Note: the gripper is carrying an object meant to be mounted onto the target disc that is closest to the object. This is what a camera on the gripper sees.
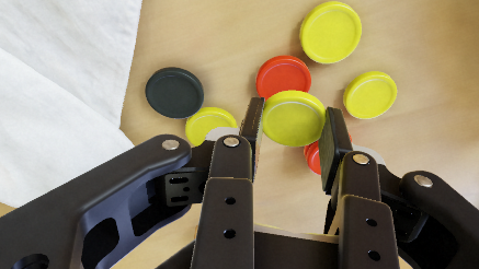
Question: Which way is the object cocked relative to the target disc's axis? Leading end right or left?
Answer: Right
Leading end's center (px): (293, 116)
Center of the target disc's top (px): (283, 85)
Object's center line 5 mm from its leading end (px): (292, 123)
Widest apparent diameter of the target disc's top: 56 px
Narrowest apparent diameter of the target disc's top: 48 px
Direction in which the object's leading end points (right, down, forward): [0.10, -0.67, 0.74]
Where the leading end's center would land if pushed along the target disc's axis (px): (285, 84)
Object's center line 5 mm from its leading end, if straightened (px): (294, 122)
